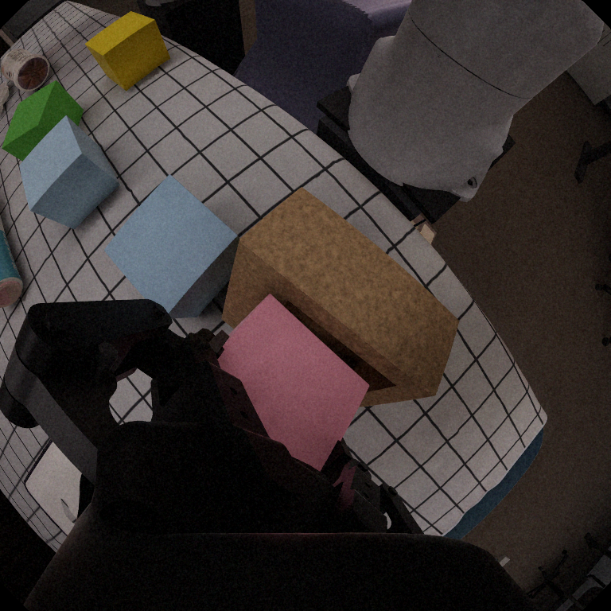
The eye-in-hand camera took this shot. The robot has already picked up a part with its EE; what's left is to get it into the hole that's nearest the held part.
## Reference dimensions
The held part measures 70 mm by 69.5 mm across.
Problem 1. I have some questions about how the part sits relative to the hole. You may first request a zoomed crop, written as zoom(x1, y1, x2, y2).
zoom(160, 200, 440, 480)
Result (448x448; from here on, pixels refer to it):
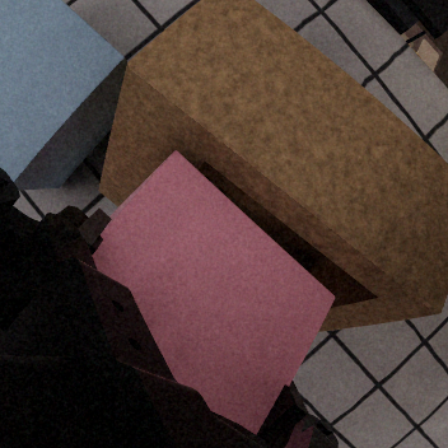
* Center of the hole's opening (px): (251, 255)
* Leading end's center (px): (211, 249)
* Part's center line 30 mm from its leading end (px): (165, 313)
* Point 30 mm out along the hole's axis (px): (206, 322)
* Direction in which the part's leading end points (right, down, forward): [0.50, -0.65, 0.57]
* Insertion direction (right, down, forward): [0.52, -0.69, 0.50]
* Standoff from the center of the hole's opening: 5.8 mm
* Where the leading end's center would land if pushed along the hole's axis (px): (219, 237)
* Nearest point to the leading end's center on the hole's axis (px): (242, 267)
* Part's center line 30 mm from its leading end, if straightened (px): (164, 314)
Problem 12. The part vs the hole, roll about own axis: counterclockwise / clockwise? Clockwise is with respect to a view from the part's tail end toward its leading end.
Clockwise
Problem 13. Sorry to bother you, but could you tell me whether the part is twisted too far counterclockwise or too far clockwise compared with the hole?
Clockwise
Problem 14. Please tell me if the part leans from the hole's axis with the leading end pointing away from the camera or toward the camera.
Away
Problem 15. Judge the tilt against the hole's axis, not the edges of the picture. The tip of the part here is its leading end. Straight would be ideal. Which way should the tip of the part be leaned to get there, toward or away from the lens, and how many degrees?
Toward the lens, 5°
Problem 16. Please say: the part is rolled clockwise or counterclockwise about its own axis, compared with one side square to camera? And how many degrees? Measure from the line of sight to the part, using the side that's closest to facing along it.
Clockwise, 15°
